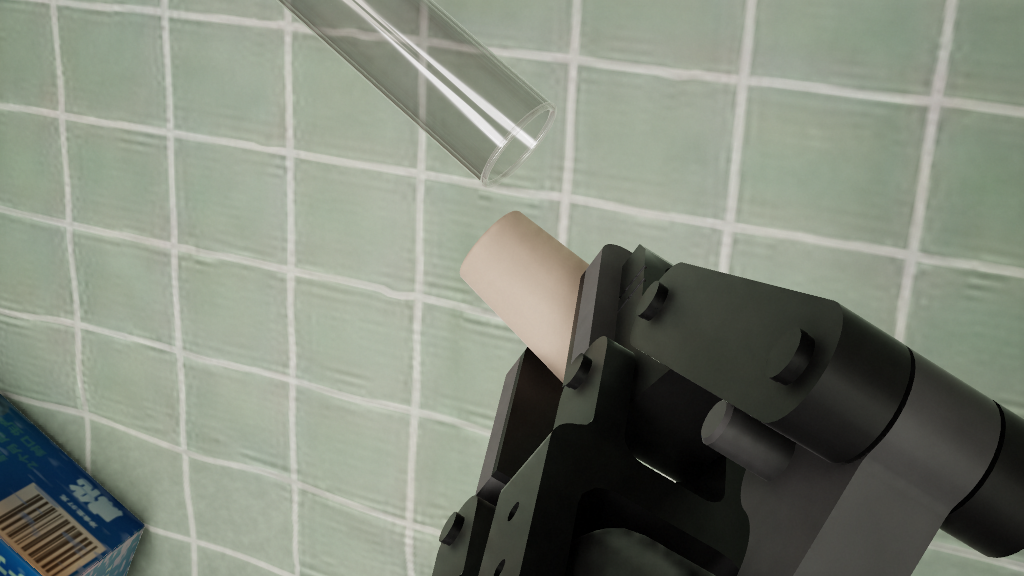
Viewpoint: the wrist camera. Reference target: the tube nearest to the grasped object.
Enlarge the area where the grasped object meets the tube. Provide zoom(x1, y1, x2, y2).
zoom(230, 10, 630, 410)
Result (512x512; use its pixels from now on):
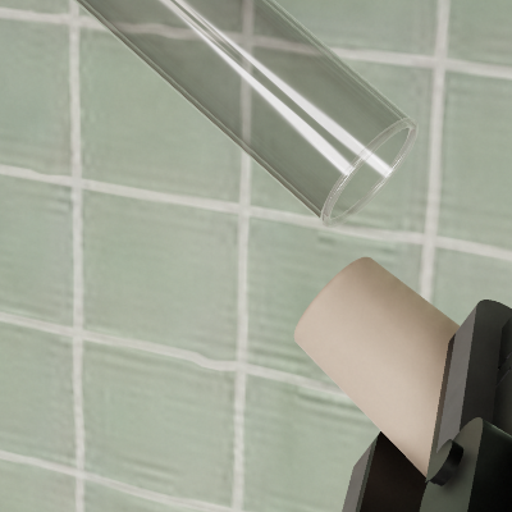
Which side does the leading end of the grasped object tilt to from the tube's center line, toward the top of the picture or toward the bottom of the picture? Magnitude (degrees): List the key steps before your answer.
Leading end at (330, 297)
10 mm back along its center line: (384, 345)
If it were straight, that would be at (384, 345)
The difference has a component of 0.3 px toward the top of the picture
At about 7.38 px/mm, that's 0.3 / 7.38 = 0.0 mm
Its tail end leans asin(0.0 / 10) = 0° that way
Answer: 0 degrees
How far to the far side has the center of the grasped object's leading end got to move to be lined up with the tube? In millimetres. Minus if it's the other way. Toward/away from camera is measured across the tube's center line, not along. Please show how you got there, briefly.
Leading end at (330, 297), tube at (373, 176)
Gap along the axis ≈ 8.8 mm
Pushed straight in, it lands at (283, 255)
Its miss has a component of 15.0 px to the near side
Scale that way ≈ 1.75 px/mm
Offset = 15.0 / 1.75 = 8.6 mm
Answer: 8.6
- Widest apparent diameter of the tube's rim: 121 px
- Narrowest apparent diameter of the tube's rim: 29 px
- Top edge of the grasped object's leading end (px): (368, 254)
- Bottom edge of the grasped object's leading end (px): (293, 340)
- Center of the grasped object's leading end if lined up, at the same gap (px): (419, 216)
